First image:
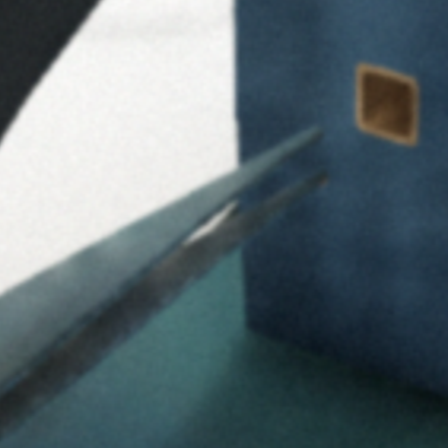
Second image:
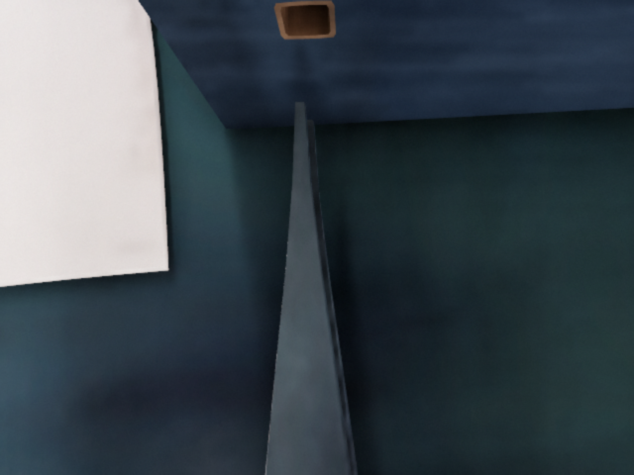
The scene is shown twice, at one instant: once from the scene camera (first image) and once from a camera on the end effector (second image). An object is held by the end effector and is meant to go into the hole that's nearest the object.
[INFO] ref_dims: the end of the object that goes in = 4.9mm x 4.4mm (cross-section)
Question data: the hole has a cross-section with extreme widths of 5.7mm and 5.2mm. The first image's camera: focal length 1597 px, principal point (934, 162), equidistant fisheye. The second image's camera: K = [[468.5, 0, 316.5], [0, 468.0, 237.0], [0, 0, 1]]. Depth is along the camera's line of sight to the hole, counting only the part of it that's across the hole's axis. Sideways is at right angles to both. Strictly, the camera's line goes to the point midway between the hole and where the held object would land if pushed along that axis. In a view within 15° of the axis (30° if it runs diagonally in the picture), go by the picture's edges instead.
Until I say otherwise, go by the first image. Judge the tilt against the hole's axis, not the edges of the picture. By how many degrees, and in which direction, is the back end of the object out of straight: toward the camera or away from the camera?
4°, toward the camera

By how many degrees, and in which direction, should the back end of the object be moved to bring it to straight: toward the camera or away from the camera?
4°, away from the camera

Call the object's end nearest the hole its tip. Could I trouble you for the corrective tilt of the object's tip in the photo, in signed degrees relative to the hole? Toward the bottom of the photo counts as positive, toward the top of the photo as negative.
-4°

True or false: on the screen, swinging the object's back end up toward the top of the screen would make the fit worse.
True

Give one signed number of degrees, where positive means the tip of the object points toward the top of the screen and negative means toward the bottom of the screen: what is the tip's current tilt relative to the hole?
-4

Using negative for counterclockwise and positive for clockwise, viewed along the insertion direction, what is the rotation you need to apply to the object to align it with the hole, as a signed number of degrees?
+9°

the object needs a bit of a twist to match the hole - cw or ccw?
cw
